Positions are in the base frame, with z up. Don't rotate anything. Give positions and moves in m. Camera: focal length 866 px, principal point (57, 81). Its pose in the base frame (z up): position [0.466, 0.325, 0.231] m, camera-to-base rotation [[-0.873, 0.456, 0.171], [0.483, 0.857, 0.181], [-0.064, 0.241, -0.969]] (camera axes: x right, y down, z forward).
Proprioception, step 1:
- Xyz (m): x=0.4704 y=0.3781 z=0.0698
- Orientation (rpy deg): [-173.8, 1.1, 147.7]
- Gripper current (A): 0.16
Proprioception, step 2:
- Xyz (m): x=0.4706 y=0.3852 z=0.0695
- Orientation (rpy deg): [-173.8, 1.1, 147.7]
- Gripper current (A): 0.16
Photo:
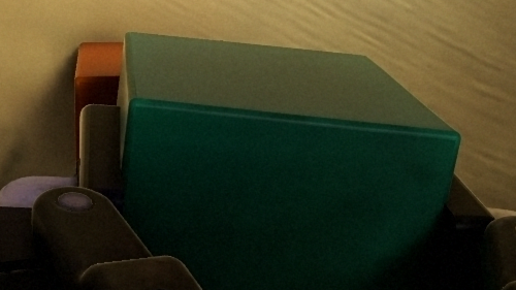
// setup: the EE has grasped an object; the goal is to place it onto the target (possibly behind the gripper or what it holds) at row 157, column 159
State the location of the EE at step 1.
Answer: x=0.4704 y=0.3781 z=0.0698
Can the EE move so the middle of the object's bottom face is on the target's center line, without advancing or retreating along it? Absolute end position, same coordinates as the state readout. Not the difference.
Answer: x=0.4851 y=0.3831 z=0.0695
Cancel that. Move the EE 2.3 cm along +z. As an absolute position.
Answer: x=0.4706 y=0.3852 z=0.0925
